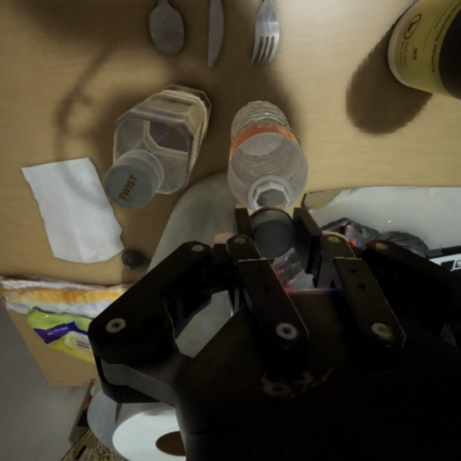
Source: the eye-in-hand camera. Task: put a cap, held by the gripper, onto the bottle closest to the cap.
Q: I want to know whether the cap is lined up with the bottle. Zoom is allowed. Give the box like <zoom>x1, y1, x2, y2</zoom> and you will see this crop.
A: <zoom>210, 180, 310, 280</zoom>
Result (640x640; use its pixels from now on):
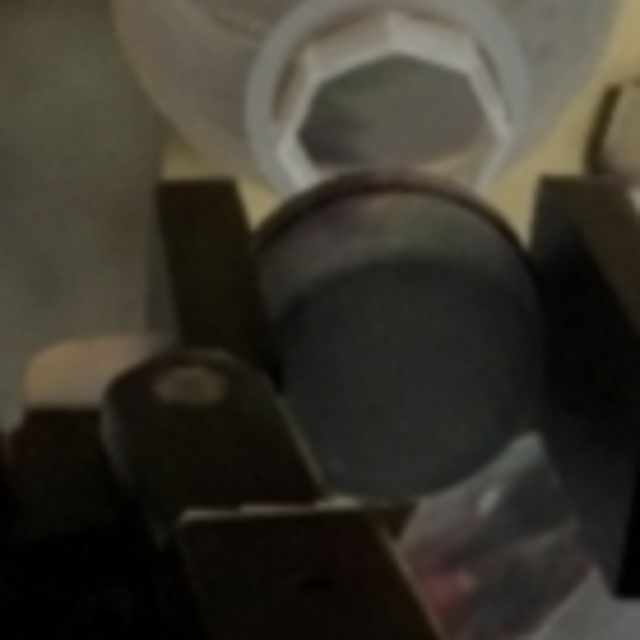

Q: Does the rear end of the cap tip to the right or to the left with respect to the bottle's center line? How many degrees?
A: 6 degrees right

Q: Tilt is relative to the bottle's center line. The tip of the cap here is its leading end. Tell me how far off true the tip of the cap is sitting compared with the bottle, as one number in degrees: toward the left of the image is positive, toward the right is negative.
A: 6°

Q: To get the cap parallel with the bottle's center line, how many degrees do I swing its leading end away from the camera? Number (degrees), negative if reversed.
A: -4

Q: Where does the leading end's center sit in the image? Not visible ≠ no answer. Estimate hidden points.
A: (376, 320)

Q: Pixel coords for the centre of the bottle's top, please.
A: (393, 144)

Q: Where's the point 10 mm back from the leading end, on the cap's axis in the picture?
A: (395, 373)

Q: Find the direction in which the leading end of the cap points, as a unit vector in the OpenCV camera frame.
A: [-0.05, -0.46, 0.88]

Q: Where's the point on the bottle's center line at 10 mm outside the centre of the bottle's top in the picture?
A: (402, 189)

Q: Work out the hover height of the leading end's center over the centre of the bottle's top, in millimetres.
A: 34.9

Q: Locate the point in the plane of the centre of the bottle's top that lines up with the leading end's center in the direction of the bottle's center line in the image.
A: (351, 144)

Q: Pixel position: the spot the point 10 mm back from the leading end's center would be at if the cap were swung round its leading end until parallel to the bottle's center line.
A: (385, 382)
